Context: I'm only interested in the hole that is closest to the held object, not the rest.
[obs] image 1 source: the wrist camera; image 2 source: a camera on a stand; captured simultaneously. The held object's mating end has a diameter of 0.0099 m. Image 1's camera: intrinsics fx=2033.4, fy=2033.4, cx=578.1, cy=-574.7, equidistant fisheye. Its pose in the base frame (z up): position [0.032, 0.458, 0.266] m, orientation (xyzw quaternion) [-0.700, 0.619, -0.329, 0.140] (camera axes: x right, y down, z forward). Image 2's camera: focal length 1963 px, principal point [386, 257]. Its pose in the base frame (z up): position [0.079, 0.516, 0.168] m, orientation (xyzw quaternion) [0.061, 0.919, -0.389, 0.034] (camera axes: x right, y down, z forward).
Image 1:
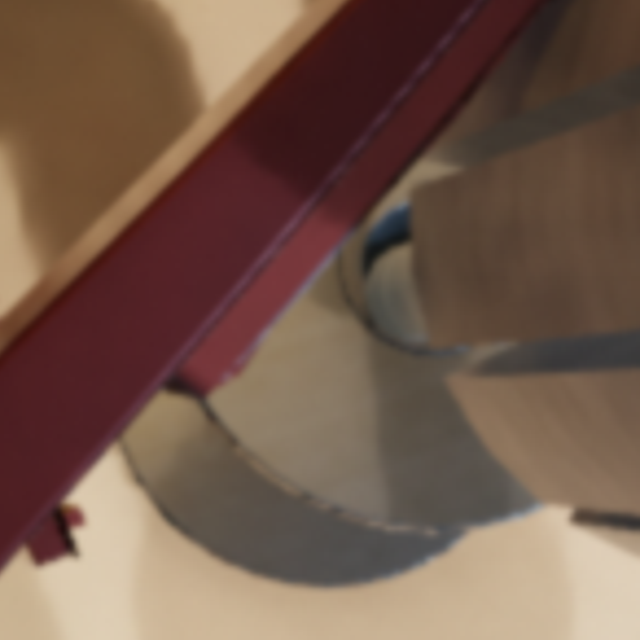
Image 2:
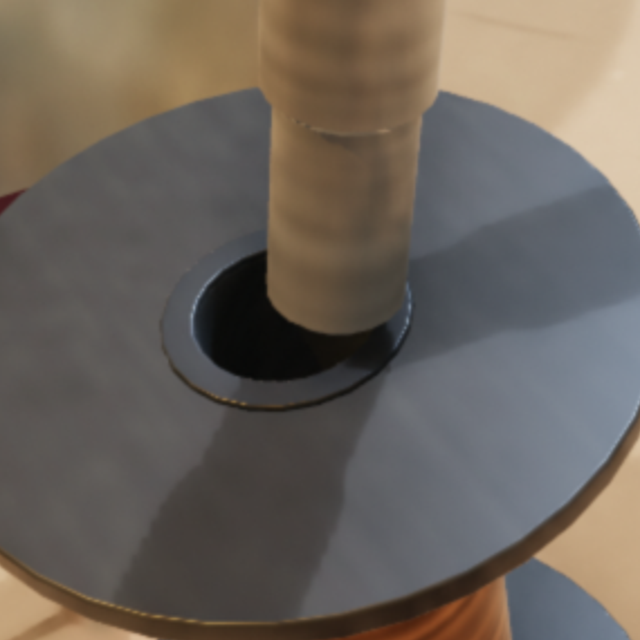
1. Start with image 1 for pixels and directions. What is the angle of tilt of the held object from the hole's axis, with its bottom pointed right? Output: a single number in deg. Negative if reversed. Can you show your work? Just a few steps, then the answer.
Bottom at [411, 293]
50 mm back along its center line: [588, 259]
If it were straight, that would be at [549, 144]
The difference has a component of 43.4 px right
At about 12.4 px/mm, that's 43.4 / 12.4 = 3.5 mm
Its back end leans asin(3.5 / 50) = 4° that way, so its bottom points left
Answer: -4
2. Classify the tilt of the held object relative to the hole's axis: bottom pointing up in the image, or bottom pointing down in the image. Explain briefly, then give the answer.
Bottom at [411, 293]
50 mm back along its center line: [588, 259]
If it were straight, that would be at [549, 144]
The difference has a component of 108.1 px down in the image
At about 12.01 px/mm, that's 108.1 / 12.01 = 9.0 mm
Its back end leans asin(9.0 / 50) = 10° that way, so its bottom points up in the image
Answer: up
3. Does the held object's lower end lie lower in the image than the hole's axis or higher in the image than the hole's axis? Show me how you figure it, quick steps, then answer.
Bottom at [411, 293], hole at [430, 266]
Gap along the axis ≈ 3.1 mm
Pushed straight in, it lands at [404, 300]
Its miss has a component of 36.1 px down in the image
Scale that way ≈ 9.26 px/mm
Offset = 36.1 / 9.26 = 3.9 mm
Answer: lower
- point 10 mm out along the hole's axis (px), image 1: [453, 241]
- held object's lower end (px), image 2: [335, 298]
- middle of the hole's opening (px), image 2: [285, 311]
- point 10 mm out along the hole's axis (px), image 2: [265, 213]
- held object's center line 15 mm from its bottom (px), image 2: [345, 128]
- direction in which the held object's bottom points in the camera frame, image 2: [-0.06, 0.77, 0.63]
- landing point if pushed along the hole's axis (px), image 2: [341, 327]
